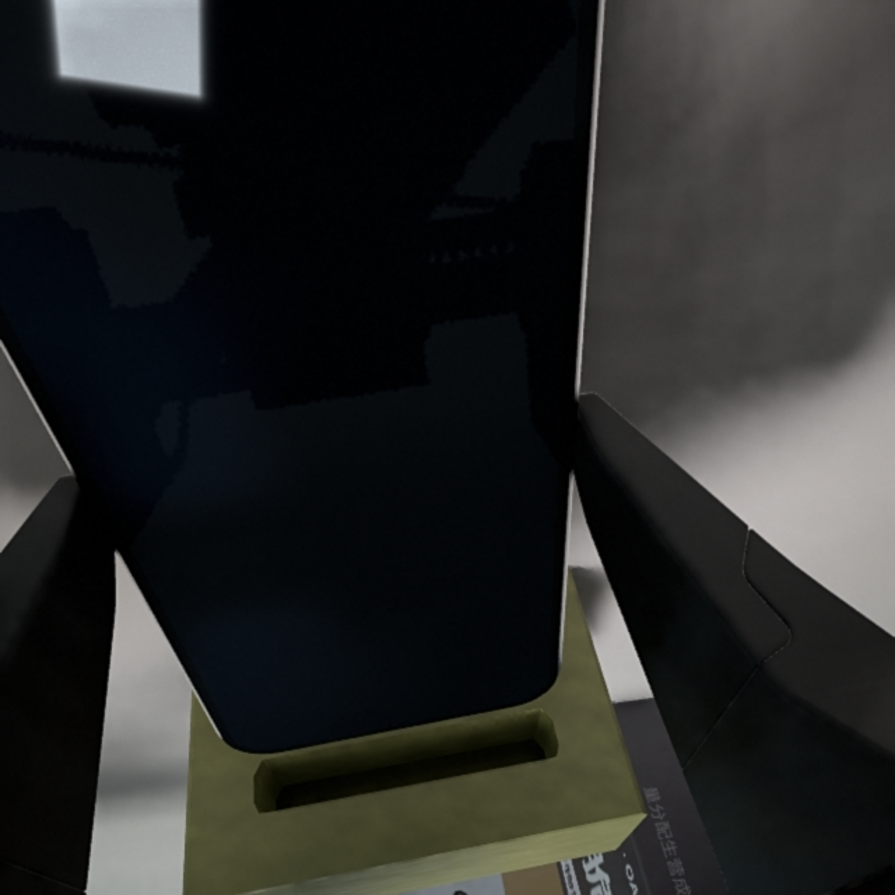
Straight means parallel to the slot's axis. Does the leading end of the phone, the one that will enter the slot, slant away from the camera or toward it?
toward
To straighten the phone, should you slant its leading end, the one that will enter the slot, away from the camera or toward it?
away
